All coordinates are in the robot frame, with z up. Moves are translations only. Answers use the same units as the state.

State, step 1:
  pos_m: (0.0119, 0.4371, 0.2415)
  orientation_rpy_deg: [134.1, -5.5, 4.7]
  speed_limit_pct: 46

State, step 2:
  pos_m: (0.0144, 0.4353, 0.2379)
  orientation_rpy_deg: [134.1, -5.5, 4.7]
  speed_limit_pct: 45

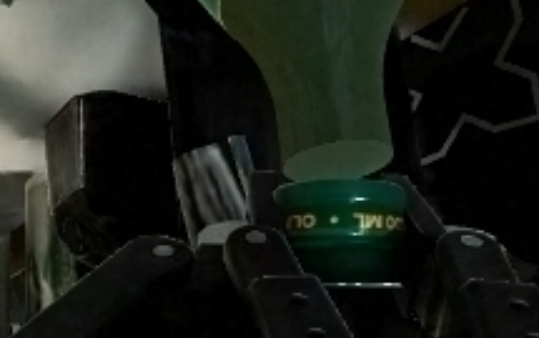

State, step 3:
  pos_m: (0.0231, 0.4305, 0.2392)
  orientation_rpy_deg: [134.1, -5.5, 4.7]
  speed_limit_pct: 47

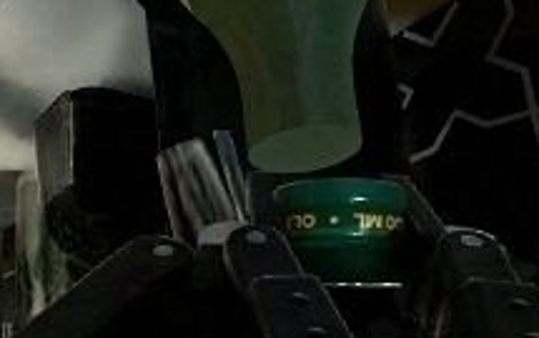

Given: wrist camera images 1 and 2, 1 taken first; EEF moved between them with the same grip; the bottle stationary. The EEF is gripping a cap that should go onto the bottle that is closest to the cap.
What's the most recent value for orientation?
[134.1, -5.5, 4.7]
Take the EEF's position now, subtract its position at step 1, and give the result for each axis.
(0.0112, -0.0066, -0.0023)
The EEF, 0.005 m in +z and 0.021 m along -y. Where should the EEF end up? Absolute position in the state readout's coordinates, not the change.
(0.0231, 0.4095, 0.2442)
